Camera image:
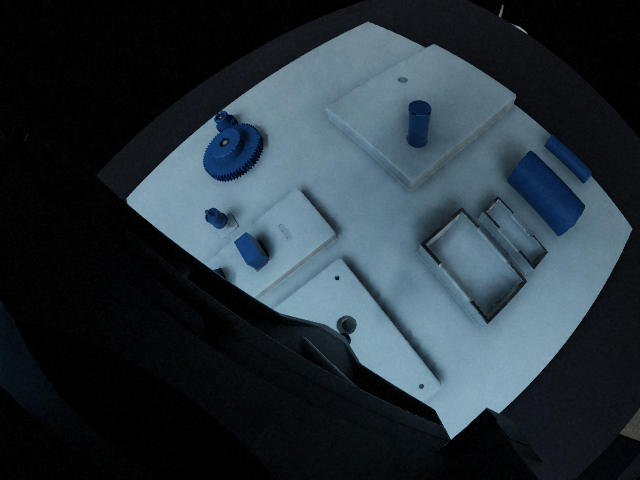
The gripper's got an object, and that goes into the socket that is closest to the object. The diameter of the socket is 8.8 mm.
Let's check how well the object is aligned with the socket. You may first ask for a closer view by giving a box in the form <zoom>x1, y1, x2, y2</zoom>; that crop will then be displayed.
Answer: <zoom>320, 300, 420, 400</zoom>
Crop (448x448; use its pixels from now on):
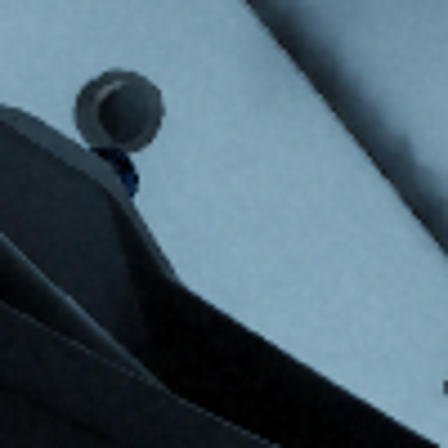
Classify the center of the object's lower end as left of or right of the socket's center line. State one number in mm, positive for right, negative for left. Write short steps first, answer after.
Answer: Leading end at (107, 180), socket at (118, 113)
Gap along the axis ≈ 33.9 mm
Pushed straight in, it lands at (144, 170)
Its miss has a component of 24.7 px right
Scale that way ≈ 6.98 px/mm
Offset = 24.7 / 6.98 = 3.5 mm
Final answer: 3.5
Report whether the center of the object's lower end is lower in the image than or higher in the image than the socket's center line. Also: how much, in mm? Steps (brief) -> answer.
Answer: Leading end at (107, 180), socket at (118, 113)
Gap along the axis ≈ 33.9 mm
Pushed straight in, it lands at (144, 170)
Its miss has a component of 57.6 px down in the image
Scale that way ≈ 6.93 px/mm
Offset = 57.6 / 6.93 = 8.3 mm
Final answer: Lower, 8.3 mm
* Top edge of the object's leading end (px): (106, 146)
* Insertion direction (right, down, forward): [0.24, 0.31, 0.92]
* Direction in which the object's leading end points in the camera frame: [0.48, 0.24, 0.84]
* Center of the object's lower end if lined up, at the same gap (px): (76, 109)
